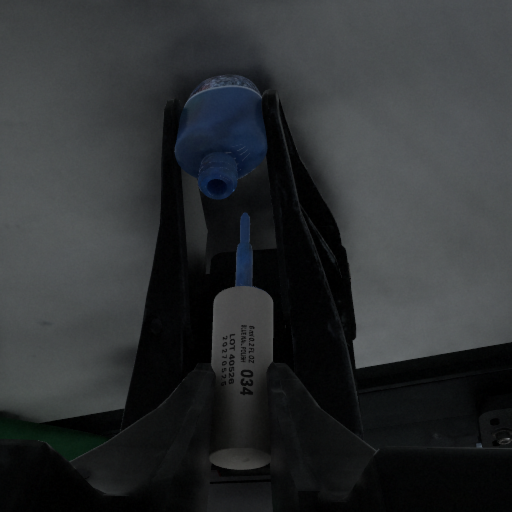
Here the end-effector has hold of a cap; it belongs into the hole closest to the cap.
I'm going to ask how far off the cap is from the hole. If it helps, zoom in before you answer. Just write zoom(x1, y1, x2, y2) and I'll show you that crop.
zoom(170, 140, 320, 290)
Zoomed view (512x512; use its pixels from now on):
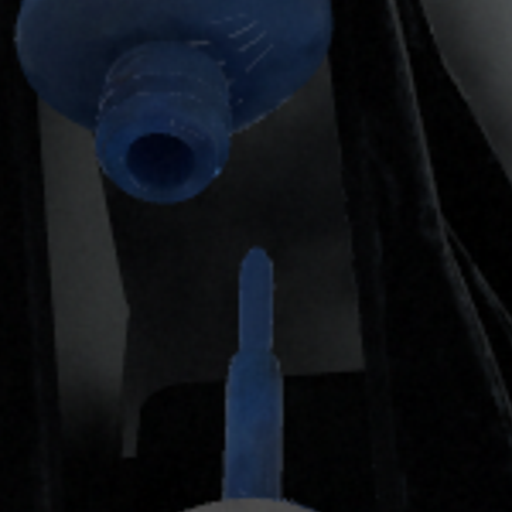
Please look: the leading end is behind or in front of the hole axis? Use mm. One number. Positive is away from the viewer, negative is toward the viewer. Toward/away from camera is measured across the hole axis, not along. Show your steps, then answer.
Leading end at (257, 252), hole at (160, 161)
Gap along the axis ≈ 5.8 mm
Pushed straight in, it lands at (258, 211)
Its miss has a component of 44.3 px away from the viewer
Scale that way ≈ 8.09 px/mm
Offset = 44.3 / 8.09 = 5.5 mm
=> 5.5
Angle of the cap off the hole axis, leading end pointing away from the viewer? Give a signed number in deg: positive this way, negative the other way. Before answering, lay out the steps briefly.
Leading end at (257, 252)
20 mm back along its center line: (253, 420)
If it were straight, that would be at (252, 410)
The difference has a component of 10.5 px away from the viewer
At about 7.83 px/mm, that's 10.5 / 7.83 = 1.3 mm
Its tail end leans asin(1.3 / 20) = 4° that way, so its leading end points toward the viewer
=> -4
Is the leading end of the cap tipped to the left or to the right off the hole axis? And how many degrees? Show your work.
Leading end at (257, 252)
20 mm back along its center line: (253, 420)
If it were straight, that would be at (252, 410)
The difference has a component of 1.8 px to the right
At about 11.57 px/mm, that's 1.8 / 11.57 = 0.2 mm
Its tail end leans asin(0.2 / 20) = 1° that way, so its leading end points to the left
=> left, 1°
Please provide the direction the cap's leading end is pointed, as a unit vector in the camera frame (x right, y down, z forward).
[0.00, -0.77, 0.63]
